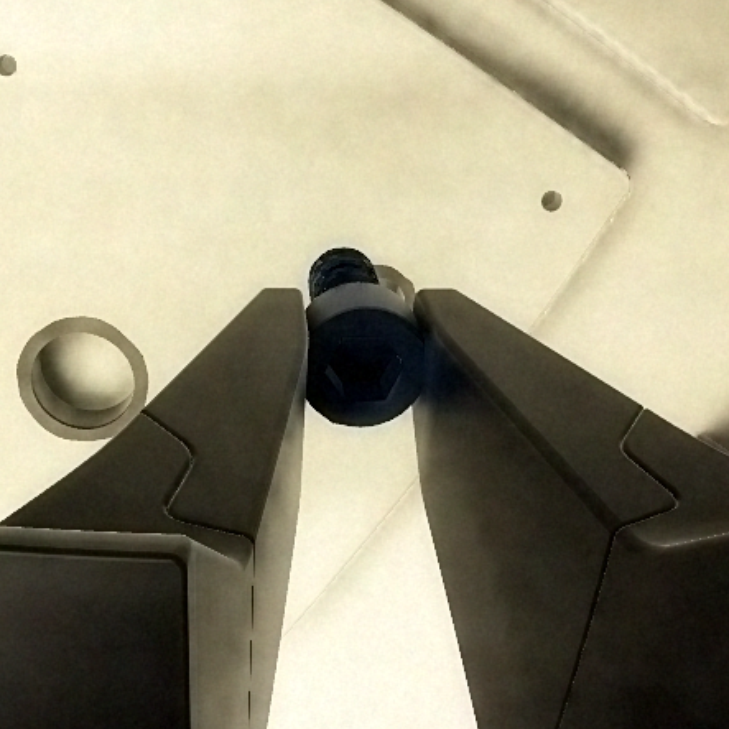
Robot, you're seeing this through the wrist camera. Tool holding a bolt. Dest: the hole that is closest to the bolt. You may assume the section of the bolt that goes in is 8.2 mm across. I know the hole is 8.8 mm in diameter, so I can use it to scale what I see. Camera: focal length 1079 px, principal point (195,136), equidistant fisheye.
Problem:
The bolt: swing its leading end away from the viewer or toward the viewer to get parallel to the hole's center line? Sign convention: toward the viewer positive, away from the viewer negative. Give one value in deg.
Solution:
-2
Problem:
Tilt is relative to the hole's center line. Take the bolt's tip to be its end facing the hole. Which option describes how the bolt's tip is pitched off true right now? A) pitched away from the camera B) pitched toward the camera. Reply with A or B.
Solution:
B
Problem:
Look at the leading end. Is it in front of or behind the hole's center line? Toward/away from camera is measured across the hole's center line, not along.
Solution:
In front
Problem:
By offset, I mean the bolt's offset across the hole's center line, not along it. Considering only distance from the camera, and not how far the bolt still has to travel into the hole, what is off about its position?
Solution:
It is too close to the camera
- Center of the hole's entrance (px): (377,304)
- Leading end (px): (341,278)
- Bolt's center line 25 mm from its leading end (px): (361,356)
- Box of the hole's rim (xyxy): [349, 277, 404, 330]
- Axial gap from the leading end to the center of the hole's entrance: 3.67 cm
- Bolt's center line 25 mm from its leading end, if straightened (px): (358,350)
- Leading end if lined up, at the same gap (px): (405,394)
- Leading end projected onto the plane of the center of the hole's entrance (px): (324,210)
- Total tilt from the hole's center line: 2°
